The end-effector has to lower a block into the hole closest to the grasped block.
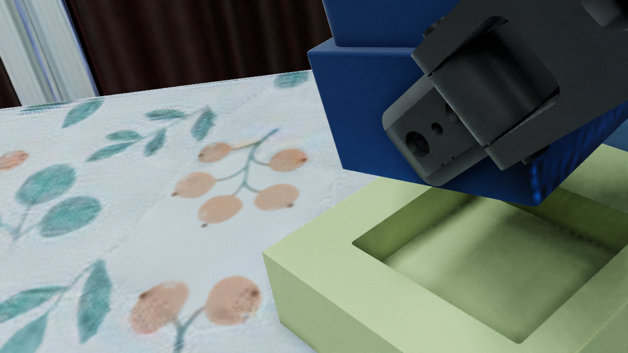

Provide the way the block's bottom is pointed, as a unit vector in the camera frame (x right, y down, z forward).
[0.29, 0.86, 0.42]

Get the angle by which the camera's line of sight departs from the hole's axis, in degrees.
50.8°

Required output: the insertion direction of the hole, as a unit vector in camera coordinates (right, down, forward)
[0.16, 0.82, 0.55]

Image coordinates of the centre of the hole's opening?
(495, 233)

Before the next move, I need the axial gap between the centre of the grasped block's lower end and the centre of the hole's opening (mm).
38 mm

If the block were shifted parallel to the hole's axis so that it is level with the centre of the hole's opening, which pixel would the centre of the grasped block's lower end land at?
(496, 234)

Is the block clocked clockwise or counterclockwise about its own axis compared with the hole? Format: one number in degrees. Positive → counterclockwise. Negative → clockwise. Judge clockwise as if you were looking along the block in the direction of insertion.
4.9

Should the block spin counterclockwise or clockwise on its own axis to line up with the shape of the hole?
clockwise

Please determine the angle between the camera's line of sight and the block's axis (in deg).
64.9°

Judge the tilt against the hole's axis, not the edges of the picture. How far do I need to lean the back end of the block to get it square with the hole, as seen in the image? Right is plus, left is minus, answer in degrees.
9.0°

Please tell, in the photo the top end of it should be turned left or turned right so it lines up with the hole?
right

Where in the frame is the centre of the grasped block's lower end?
(494, 129)

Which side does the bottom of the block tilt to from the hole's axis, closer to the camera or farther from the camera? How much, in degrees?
closer, 5.3°

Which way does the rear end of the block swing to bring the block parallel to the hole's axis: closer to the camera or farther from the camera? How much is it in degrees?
closer, 5.3°

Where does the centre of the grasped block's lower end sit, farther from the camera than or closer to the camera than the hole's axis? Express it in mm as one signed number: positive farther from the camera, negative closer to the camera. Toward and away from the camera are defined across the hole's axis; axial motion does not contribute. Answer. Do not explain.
-1
